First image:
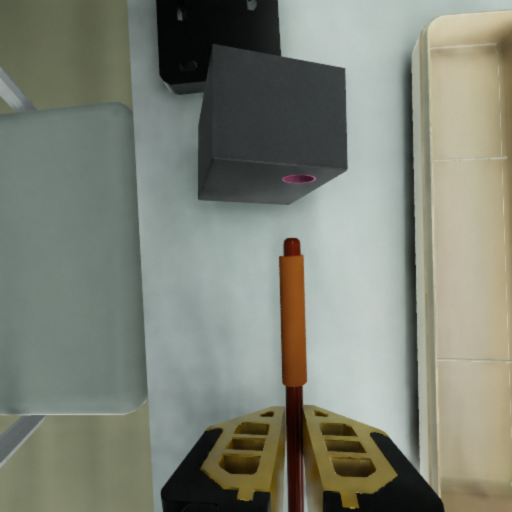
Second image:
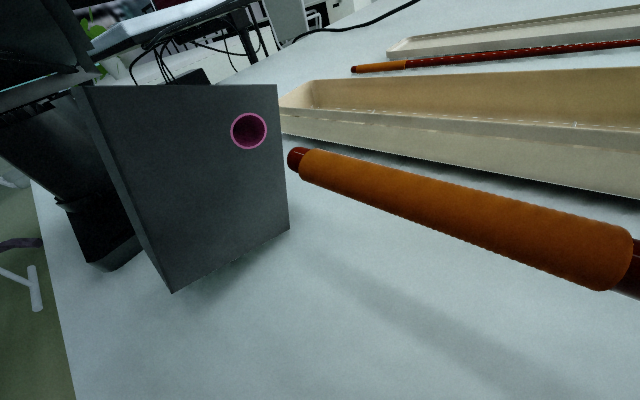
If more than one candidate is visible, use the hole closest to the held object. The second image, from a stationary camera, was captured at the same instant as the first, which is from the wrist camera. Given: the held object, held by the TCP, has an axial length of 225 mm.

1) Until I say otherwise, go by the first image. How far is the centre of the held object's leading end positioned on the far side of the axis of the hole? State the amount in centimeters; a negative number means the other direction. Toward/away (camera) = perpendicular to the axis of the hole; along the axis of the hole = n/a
0.36
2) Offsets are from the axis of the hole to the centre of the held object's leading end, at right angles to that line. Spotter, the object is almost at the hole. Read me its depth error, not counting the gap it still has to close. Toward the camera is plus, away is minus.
-3.6 mm
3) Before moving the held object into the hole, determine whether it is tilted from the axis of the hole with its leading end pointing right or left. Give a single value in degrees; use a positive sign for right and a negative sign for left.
-0.2
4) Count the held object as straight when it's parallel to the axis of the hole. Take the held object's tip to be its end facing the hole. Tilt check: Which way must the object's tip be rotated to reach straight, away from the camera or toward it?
The tip must be rotated 3.3° away from the camera.
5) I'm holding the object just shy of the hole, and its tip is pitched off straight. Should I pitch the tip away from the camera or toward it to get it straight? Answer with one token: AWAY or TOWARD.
AWAY
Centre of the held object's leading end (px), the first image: (291, 237)
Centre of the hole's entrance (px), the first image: (298, 179)
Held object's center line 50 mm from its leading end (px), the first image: (293, 358)
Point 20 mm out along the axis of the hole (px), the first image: (299, 228)
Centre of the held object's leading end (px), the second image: (292, 157)
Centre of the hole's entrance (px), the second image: (249, 131)
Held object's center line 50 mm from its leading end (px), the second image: (513, 229)
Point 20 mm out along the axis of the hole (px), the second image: (288, 138)
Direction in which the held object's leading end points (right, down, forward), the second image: [-0.75, -0.33, 0.57]
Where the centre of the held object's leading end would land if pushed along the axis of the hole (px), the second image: (247, 145)
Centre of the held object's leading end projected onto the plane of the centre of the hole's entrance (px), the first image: (290, 182)
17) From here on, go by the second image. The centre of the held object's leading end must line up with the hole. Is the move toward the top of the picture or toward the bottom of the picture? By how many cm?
Up, 0.49 cm
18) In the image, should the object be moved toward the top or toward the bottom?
Top
